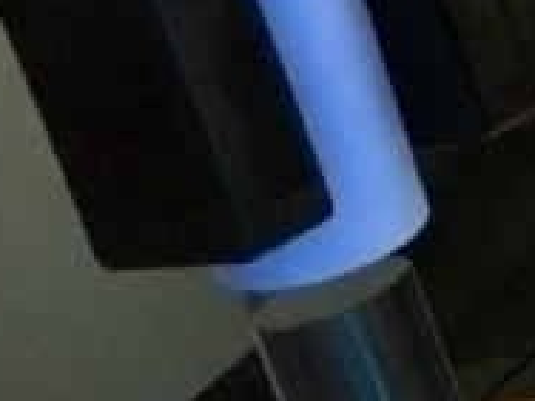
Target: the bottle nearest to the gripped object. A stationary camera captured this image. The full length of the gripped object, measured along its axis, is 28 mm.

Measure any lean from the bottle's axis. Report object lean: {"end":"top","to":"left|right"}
{"end":"top","to":"right"}
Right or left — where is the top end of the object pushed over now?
It is pushed over to the right.
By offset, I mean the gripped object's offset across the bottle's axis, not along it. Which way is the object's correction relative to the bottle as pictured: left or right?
Left
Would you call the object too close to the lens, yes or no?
No
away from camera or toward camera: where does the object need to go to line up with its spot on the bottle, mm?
toward camera, 2 mm
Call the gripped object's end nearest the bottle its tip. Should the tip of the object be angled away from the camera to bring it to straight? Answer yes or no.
no
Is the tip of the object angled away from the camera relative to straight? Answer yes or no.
yes
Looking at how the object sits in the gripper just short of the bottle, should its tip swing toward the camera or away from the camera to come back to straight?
Its tip should swing 5.7° toward the camera.
